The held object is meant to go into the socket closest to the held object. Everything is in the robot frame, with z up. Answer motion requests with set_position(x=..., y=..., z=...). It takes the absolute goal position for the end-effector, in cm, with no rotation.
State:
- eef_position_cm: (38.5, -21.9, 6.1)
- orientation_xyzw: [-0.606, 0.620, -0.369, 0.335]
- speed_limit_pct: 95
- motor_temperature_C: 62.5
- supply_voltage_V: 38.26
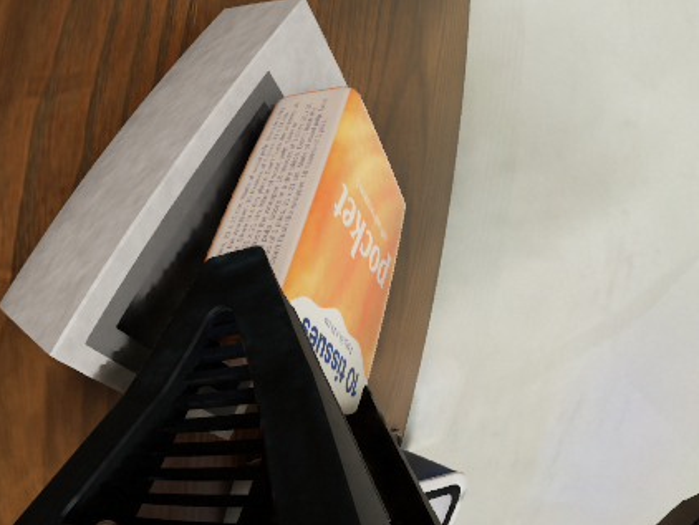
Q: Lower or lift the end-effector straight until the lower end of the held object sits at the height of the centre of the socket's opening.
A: set_position(x=38.5, y=-21.9, z=5.1)
